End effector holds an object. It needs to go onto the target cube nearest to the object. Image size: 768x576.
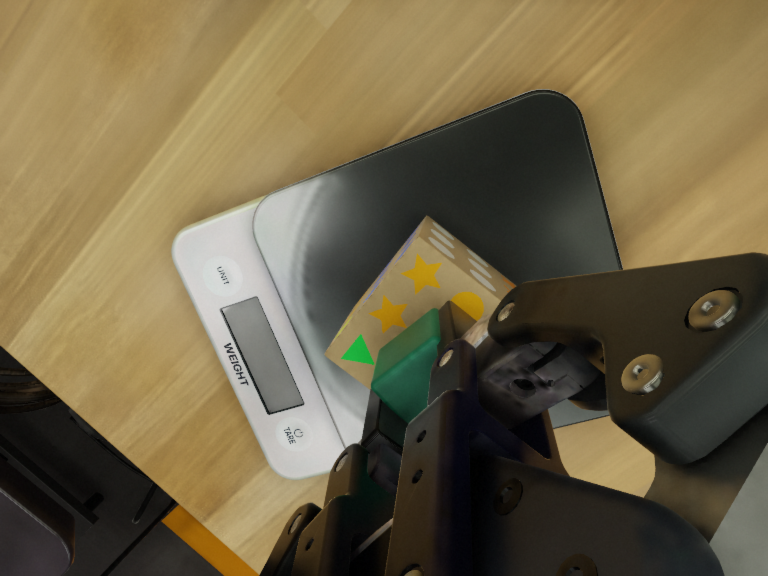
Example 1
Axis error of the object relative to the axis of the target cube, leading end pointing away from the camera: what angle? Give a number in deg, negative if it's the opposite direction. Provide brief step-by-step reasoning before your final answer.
If it were straight, the object would be seen about 24° from end-on
It's seen about 26° from end-on
Its tail end leans 26 - 24 = 2° away from the camera, so its leading end points toward the camera
Final answer: -2
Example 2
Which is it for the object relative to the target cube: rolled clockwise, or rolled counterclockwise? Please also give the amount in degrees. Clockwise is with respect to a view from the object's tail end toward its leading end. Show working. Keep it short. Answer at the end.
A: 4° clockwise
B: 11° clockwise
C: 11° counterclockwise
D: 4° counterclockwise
Across its leading end, its midline runs from x=401, y=376 to x=460, y=332
Matched to the target cube, that would run from x=407, y=381 to x=455, y=327
So it's rolled about 11° clockwise
Final answer: B
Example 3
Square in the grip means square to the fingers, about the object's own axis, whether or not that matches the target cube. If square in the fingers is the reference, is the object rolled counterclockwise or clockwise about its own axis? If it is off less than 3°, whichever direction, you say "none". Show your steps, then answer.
Across its leading end, its midline runs from x=401, y=376 to x=460, y=332
Square in the fingers, that would run from x=405, y=380 to x=456, y=328
So it's rolled about 9° clockwise
Final answer: clockwise
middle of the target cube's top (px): x=431, y=347
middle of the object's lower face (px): x=430, y=354
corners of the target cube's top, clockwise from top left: x=418, y=235, x=549, y=338, x=443, y=446, x=322, y=355
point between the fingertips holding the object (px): x=431, y=359
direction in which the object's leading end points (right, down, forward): [0.09, -0.31, 0.95]
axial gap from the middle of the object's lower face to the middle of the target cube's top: 6.9 mm
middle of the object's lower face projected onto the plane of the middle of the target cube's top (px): x=431, y=346
